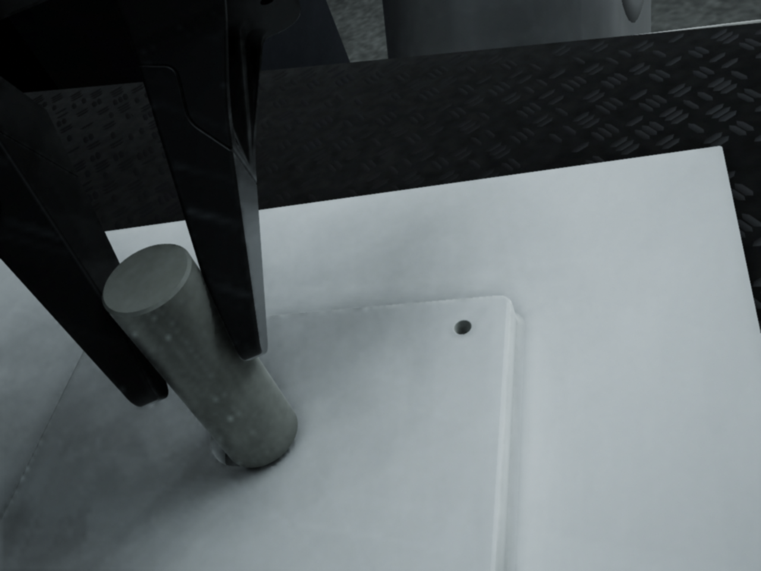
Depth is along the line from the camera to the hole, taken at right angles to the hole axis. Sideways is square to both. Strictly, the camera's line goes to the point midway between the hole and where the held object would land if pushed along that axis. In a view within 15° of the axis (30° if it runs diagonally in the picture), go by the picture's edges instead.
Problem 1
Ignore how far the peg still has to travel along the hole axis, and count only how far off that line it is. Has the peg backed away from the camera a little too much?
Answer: No
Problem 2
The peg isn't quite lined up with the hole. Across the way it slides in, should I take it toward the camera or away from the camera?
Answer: away
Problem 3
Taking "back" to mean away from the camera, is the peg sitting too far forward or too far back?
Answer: too far forward
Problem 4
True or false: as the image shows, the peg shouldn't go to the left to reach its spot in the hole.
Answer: False
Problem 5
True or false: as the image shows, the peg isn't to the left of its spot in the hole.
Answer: True
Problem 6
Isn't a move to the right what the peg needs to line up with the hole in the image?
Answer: No
